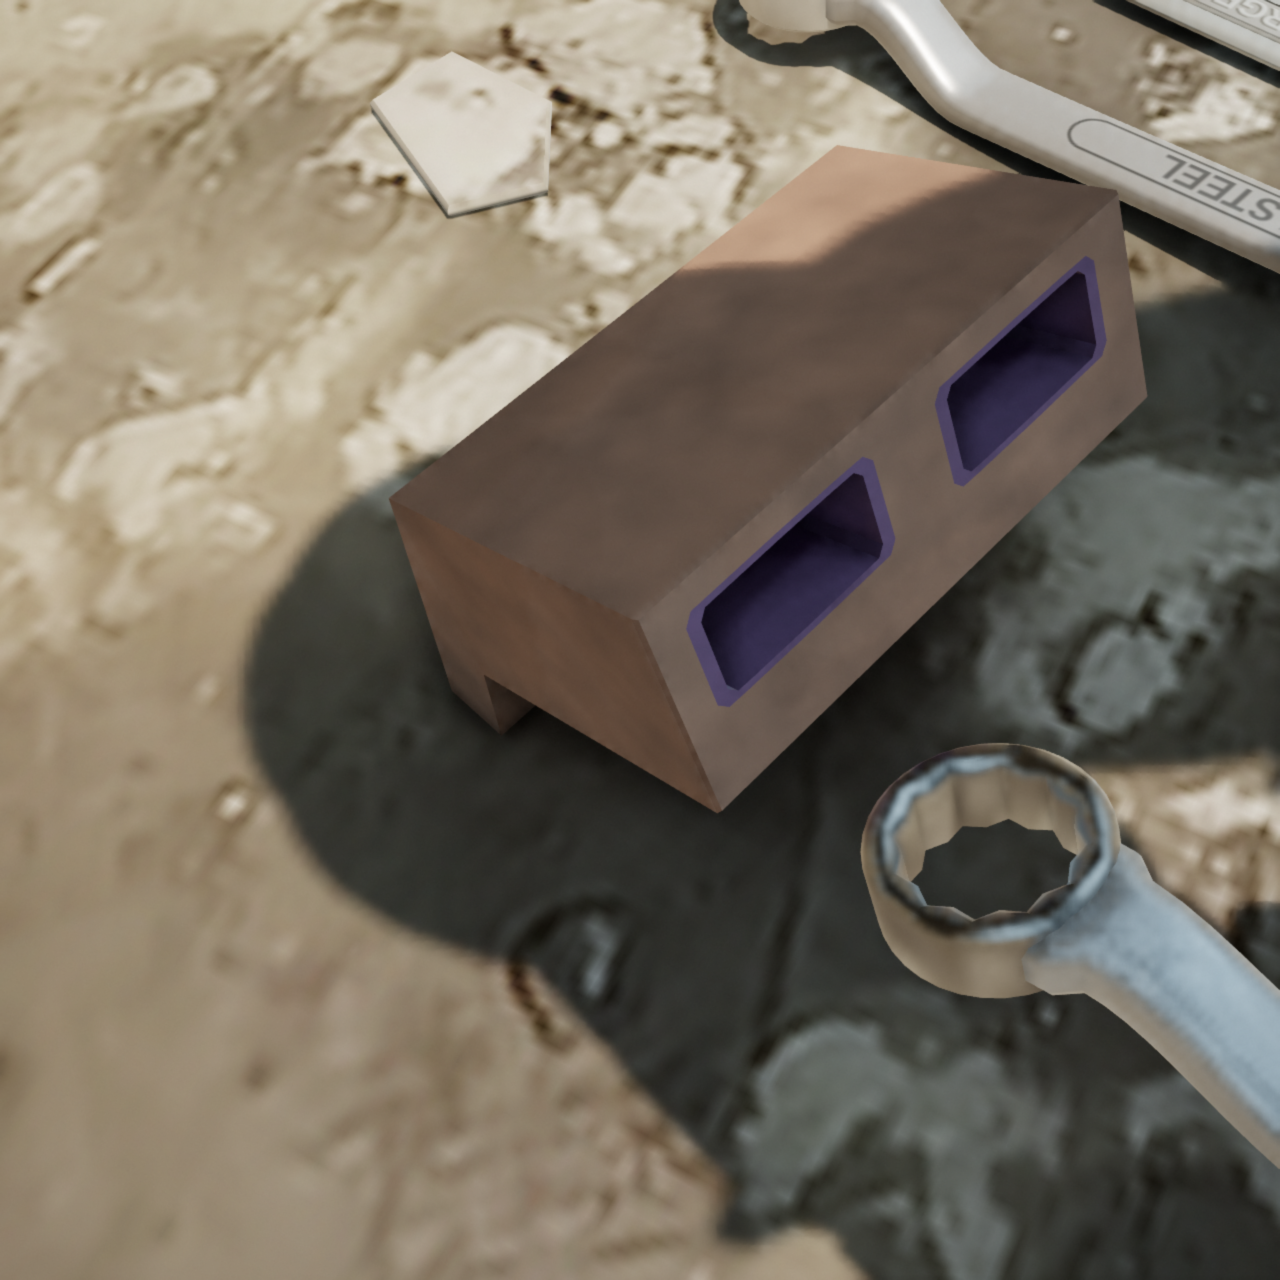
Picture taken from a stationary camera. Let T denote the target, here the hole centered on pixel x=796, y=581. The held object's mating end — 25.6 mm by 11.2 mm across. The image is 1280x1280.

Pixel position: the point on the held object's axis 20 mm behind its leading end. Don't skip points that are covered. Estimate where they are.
(1051, 900)
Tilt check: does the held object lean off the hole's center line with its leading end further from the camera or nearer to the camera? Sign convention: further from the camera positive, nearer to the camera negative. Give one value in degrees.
-4
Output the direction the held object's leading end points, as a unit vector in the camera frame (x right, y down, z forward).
[-0.67, -0.37, 0.64]
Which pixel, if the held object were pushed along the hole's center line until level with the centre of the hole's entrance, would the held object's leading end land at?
(726, 721)
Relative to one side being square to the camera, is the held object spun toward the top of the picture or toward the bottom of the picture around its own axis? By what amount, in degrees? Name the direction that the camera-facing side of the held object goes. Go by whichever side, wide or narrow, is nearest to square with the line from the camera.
Up, 27 degrees
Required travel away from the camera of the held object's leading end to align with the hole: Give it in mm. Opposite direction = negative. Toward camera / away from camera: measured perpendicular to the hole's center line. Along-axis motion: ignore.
0.3
